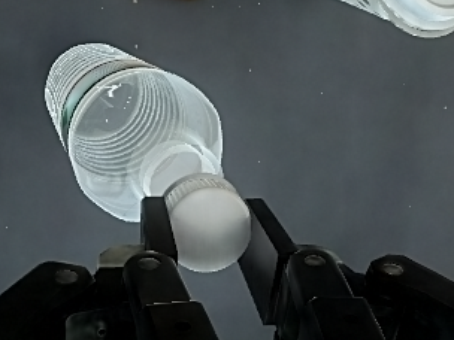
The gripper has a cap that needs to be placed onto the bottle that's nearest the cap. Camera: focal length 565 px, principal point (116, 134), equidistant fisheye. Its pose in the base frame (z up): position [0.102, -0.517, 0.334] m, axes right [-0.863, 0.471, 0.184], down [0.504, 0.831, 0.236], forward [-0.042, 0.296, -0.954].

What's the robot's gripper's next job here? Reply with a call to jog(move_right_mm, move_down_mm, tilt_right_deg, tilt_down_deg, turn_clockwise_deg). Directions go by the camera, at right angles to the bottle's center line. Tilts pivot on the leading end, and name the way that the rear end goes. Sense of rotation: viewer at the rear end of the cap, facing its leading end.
jog(-3.5, -8.0, 8, 6, 0)
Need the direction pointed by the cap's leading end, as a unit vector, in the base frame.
[-0.08, 0.16, -0.98]
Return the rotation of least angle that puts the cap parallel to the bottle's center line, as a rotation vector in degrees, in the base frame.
[-9, -5, 0]
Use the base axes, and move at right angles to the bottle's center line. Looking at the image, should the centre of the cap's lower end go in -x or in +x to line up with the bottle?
-x
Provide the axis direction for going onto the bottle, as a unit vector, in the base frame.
[0.00, 0.00, -1.00]
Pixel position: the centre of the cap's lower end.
(199, 215)
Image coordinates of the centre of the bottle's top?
(183, 185)
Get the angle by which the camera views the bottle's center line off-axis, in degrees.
26°
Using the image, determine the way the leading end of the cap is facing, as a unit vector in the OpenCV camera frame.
[-0.04, -0.14, 0.99]
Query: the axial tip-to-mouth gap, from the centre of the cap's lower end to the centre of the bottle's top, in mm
6.2 mm
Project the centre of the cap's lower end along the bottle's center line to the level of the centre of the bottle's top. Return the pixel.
(193, 208)
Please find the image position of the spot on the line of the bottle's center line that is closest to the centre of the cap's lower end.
(189, 192)
